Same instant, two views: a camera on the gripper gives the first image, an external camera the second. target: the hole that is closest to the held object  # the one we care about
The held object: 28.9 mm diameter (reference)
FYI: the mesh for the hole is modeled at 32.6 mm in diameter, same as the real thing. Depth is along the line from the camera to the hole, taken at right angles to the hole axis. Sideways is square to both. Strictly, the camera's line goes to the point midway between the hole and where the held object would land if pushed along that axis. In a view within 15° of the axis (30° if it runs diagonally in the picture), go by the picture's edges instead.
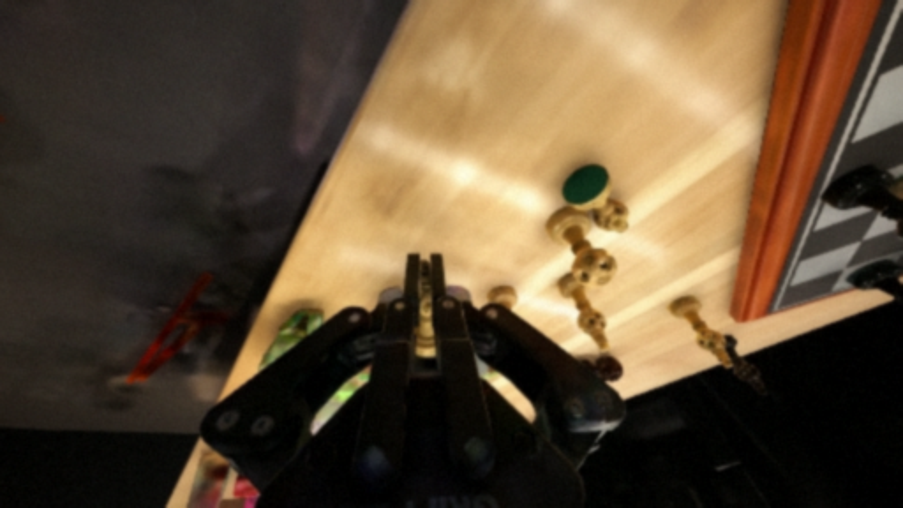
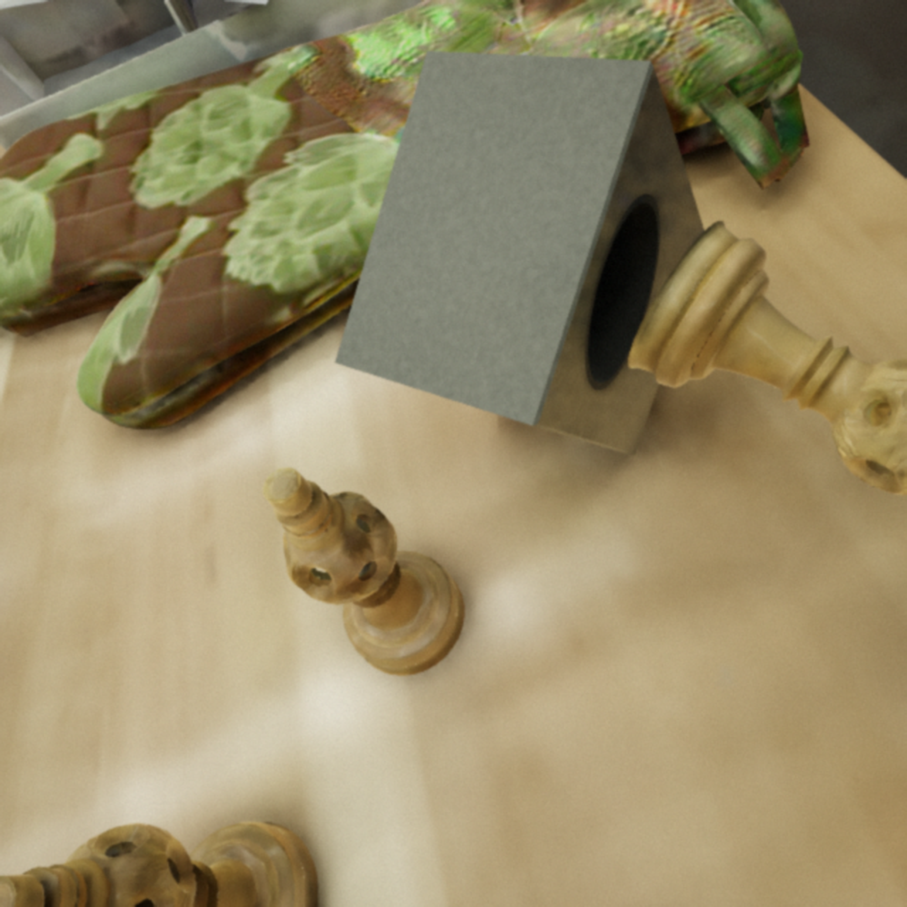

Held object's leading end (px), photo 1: (428, 340)
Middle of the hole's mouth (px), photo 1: (433, 346)
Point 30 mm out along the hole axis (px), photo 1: (423, 324)
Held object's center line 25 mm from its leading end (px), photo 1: (427, 315)
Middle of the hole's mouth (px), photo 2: (624, 296)
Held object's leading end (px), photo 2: (675, 298)
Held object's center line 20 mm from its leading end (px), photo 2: (778, 355)
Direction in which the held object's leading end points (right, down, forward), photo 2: [-0.76, -0.56, 0.34]
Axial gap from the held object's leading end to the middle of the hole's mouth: 8.7 mm
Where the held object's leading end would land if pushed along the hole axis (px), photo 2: (628, 288)
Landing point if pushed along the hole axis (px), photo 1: (431, 346)
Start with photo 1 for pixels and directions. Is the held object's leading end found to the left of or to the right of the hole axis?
Left
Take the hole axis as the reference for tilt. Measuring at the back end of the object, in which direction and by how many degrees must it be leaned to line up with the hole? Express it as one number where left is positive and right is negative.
+15°
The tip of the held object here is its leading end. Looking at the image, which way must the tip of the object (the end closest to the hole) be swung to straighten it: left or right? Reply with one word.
right
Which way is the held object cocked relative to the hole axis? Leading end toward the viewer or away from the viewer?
Toward
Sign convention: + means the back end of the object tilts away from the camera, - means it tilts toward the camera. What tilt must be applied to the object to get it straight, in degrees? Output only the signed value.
-7
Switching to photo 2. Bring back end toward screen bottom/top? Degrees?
Toward screen top, 17°
